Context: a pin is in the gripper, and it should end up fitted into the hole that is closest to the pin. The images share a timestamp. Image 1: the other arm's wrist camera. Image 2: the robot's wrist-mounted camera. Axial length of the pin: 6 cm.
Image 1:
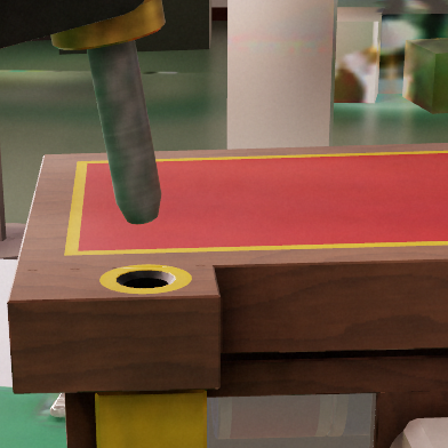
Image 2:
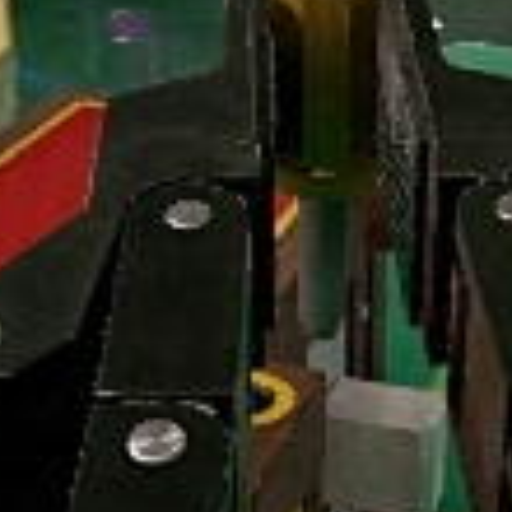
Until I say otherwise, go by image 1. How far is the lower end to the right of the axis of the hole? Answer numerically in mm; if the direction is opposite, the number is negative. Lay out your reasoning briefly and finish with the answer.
Lower end at (142, 219), hole at (145, 278)
Gap along the axis ≈ 11.6 mm
Pushed straight in, it lands at (144, 303)
Its miss has a component of 1.5 px to the left
Scale that way ≈ 7.29 px/mm
Offset = 1.5 / 7.29 = 0.2 mm
=> -0.2
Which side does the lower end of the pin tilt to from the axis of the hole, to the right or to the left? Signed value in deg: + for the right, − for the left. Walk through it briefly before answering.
Lower end at (142, 219)
20 mm back along its center line: (114, 67)
If it were straight, that would be at (139, 63)
The difference has a component of 24.5 px to the left
At about 8.1 px/mm, that's 24.5 / 8.1 = 3.0 mm
Its rear end leans asin(3.0 / 20) = 9° that way, so its lower end points to the right
=> 9
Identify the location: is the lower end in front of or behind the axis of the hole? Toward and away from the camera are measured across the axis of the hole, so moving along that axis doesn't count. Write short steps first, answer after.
Image 1: lower end at (142, 219), hole at (145, 278)
Image 2: lower end at (321, 332), hole at (245, 397)
Let g be the gap along the axis, d the offset away from image 1's camera, and s the offset to the right in image 1
s ≈ -0.2 mm
In image 1 it looks 7.7 mm out along the axis: 0.95 g + 0.32 d = 7.7
In image 2 it looks 9.7 mm across the axis (right is positive): -0.93 d + 0.36 s = 9.7
Solving: g = 11.6 mm, d = -10.5 mm
=> in front
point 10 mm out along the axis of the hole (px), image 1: (144, 209)
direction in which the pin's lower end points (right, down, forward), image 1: [0.18, 0.89, 0.43]
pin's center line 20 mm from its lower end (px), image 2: (322, 198)
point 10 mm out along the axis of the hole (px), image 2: (244, 329)
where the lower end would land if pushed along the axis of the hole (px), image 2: (320, 412)
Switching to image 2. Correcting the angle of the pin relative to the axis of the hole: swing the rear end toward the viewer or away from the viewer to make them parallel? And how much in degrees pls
away, 9 deg
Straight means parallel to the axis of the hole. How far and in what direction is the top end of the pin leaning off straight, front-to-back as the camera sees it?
9° toward the camera
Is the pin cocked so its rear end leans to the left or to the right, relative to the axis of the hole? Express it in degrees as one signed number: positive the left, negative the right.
0
